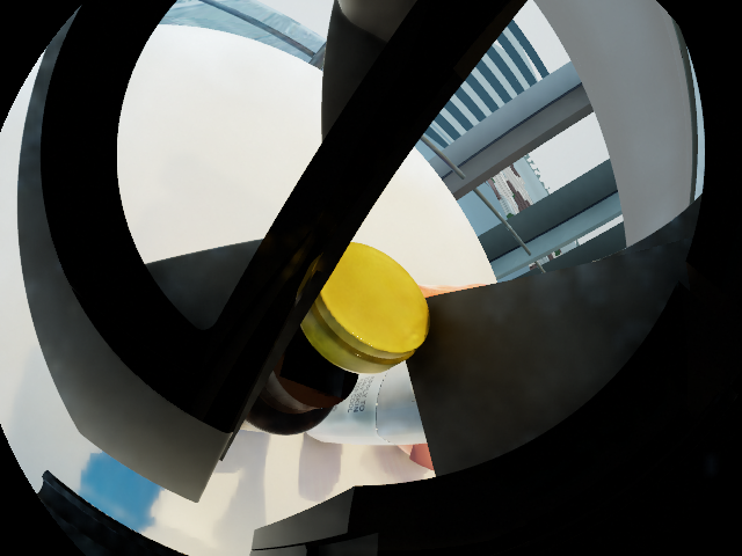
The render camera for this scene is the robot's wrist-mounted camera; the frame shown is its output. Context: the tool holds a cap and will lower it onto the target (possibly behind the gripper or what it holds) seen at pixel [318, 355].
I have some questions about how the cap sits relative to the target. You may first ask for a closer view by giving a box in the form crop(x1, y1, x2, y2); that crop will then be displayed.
crop(250, 210, 470, 430)
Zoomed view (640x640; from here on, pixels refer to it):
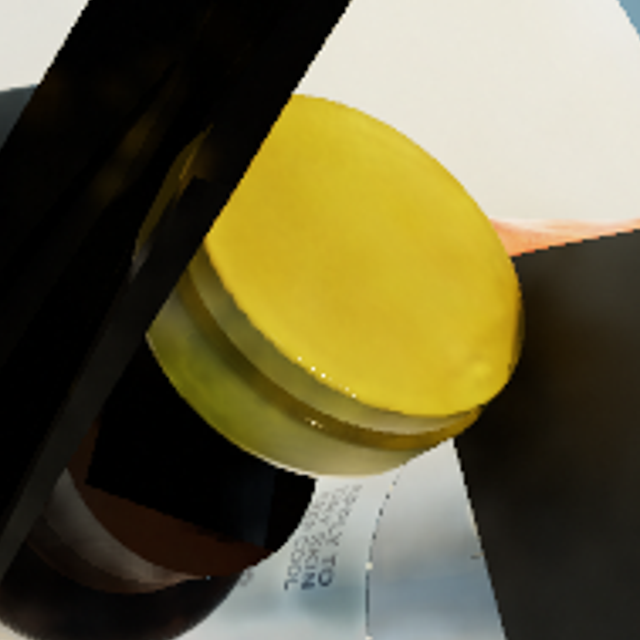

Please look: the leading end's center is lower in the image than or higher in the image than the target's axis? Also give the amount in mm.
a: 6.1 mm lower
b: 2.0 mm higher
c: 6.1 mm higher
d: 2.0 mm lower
c

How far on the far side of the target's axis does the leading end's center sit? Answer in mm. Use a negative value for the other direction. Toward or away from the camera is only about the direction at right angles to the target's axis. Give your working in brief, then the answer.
Leading end at (306, 308), target at (199, 424)
Gap along the axis ≈ 7.3 mm
Pushed straight on, it lands at (268, 329)
Its miss has a component of 104.5 px to the far side
Scale that way ≈ 7.15 px/mm
Offset = 104.5 / 7.15 = 14.6 mm
So: 14.6

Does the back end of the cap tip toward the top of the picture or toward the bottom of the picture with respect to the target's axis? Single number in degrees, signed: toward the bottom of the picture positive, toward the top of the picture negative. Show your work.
Leading end at (306, 308)
10 mm back along its center line: (355, 258)
If it were straight, that would be at (367, 275)
The difference has a component of 20.8 px toward the top of the picture
At about 9.8 px/mm, that's 20.8 / 9.8 = 2.1 mm
Its back end leans asin(2.1 / 10) = 12° that way, so its leading end points toward the bottom of the picture
So: -12
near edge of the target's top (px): (73, 488)
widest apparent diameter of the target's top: 303 px
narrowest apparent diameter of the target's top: 250 px
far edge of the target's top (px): (300, 371)
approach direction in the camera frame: [-0.65, 0.43, 0.62]
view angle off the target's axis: 34 degrees
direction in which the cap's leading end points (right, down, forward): [-0.53, 0.60, 0.60]
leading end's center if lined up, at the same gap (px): (237, 408)
